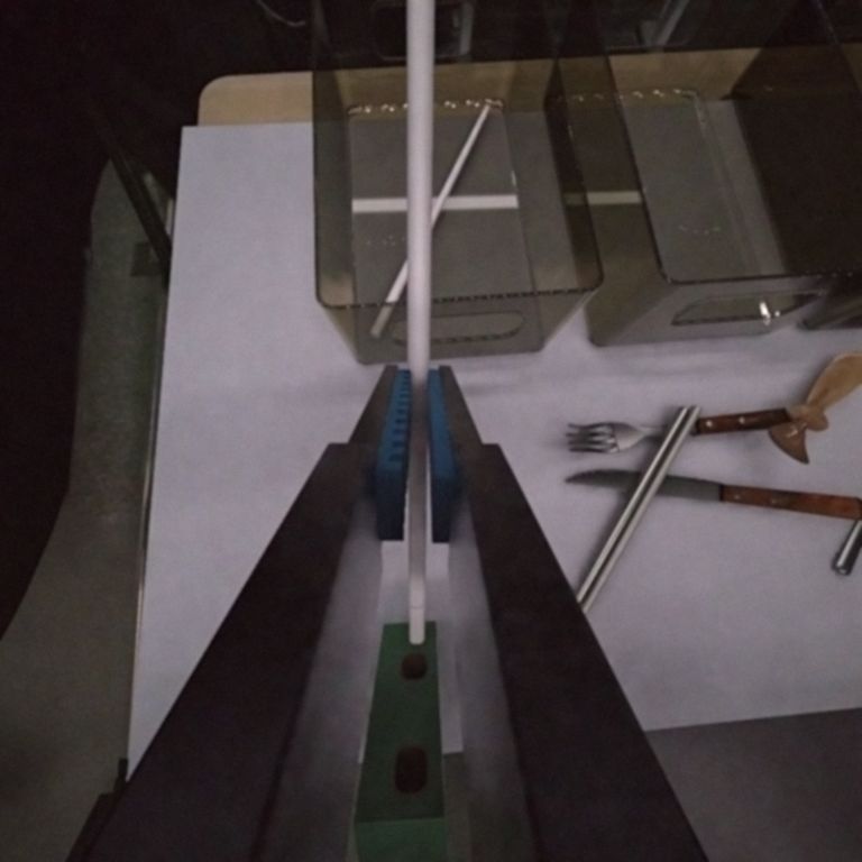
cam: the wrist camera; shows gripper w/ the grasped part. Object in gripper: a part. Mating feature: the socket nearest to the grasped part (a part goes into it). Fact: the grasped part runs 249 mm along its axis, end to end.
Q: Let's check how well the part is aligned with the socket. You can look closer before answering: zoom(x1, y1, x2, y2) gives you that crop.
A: zoom(350, 600, 480, 730)
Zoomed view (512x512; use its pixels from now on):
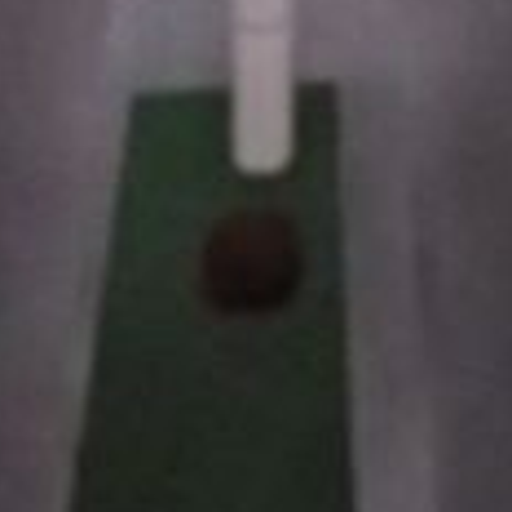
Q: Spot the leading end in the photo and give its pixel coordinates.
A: (262,144)
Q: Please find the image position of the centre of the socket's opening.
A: (252,261)
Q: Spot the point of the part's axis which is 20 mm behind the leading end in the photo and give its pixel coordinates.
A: (262,36)
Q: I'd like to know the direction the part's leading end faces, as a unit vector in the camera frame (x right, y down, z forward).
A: [-0.02, 0.91, 0.42]
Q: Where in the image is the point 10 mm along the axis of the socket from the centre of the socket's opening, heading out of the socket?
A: (247,196)
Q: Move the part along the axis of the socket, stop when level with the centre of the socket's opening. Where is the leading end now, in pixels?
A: (269,246)
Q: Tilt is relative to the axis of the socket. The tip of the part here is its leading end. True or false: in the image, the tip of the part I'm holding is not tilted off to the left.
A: False
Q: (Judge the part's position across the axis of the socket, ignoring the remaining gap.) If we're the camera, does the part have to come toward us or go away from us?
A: toward us
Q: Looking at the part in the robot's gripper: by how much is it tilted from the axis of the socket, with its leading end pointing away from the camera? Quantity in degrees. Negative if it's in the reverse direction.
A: +11.4
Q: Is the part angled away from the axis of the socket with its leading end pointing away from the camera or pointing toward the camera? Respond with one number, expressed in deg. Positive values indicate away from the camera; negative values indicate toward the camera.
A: +11.4
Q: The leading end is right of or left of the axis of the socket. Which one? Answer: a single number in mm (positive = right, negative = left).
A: +2.3
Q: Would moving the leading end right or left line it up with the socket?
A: left
